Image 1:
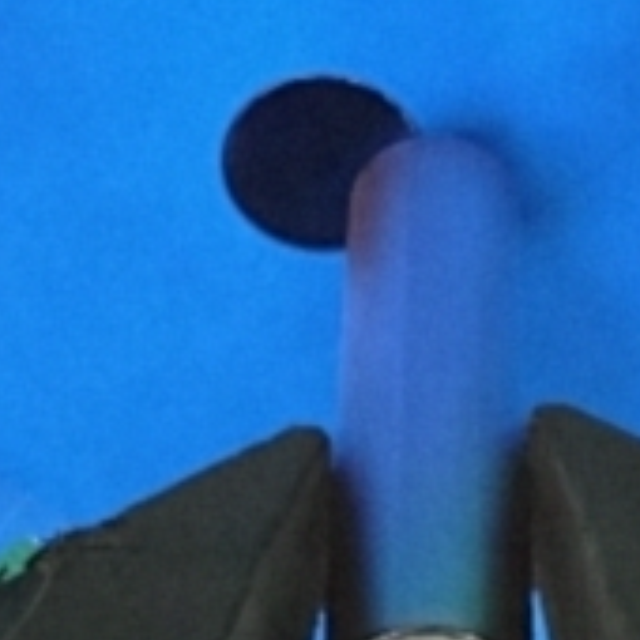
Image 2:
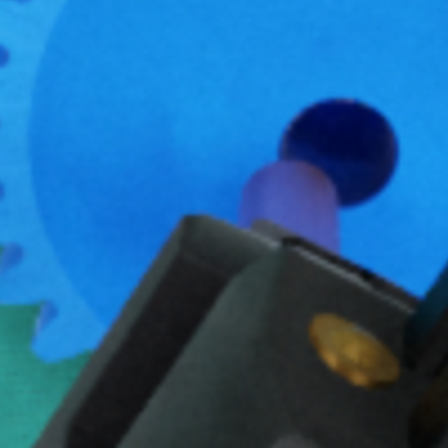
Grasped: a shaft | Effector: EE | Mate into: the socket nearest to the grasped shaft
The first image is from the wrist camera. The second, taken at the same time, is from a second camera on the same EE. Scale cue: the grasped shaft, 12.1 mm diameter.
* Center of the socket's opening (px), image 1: [322, 165]
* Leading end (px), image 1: [434, 205]
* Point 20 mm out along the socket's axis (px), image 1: [308, 314]
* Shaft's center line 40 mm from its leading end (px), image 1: [429, 559]
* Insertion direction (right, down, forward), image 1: [0.09, -0.51, 0.85]
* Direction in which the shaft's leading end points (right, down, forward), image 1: [0.08, -0.53, 0.84]
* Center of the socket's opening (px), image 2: [338, 154]
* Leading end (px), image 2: [288, 203]
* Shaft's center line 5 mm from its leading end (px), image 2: [288, 220]
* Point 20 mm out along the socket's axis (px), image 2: [346, 224]
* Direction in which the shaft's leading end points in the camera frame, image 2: [0.11, -0.25, 0.96]
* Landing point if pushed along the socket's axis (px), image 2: [288, 197]
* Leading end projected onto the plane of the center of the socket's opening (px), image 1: [434, 193]
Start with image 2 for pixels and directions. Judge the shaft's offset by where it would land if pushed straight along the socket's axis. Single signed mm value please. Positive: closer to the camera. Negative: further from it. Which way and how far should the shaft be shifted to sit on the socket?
5.2
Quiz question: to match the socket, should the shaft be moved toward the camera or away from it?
Toward it
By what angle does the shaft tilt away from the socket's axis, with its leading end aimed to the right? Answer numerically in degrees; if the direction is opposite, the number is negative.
+1
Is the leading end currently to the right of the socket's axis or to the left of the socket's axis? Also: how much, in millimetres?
Left, 6.5 mm
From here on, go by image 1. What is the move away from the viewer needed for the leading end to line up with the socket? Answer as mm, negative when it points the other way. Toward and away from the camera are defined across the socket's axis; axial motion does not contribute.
-1.8
